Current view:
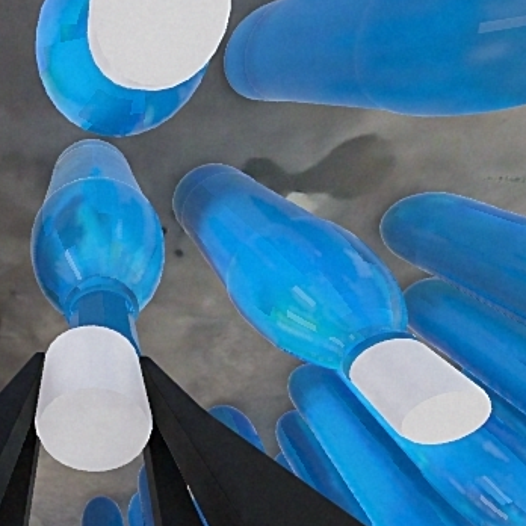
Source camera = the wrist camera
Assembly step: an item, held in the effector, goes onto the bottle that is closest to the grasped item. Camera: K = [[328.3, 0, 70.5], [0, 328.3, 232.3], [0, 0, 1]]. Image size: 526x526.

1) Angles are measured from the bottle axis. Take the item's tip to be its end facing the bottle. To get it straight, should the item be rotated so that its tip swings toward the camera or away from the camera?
Toward the camera
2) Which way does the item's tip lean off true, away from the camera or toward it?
Away
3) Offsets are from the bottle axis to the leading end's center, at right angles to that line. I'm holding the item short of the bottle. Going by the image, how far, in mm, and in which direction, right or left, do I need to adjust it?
4.7 mm, right
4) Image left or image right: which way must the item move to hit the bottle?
Image right
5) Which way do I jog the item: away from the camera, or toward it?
away
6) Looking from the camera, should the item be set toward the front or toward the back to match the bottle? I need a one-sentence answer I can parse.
It should be set toward the back.
